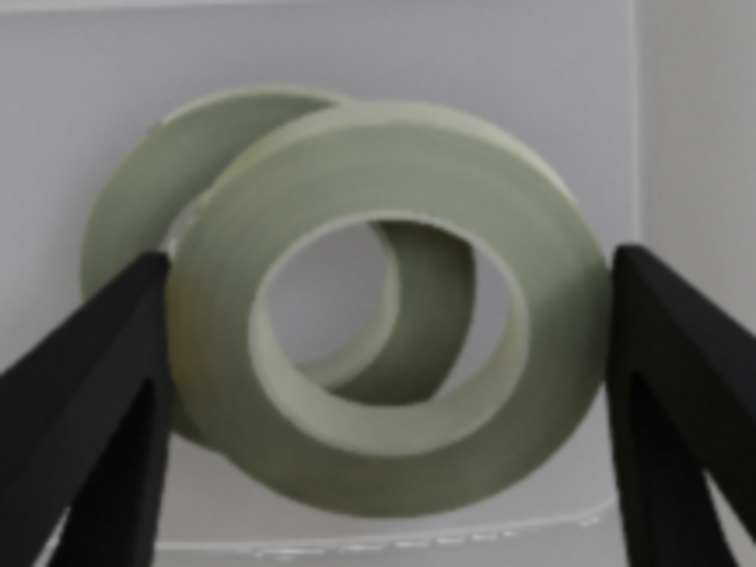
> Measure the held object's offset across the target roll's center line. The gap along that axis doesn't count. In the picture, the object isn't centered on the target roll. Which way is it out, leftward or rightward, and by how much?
Rightward, 14 mm
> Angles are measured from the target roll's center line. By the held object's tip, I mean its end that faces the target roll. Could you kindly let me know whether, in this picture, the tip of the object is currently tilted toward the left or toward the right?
The tip is tilted toward the right.
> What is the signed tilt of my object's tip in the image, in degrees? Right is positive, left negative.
4°
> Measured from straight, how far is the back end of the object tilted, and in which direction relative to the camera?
5°, away from the camera
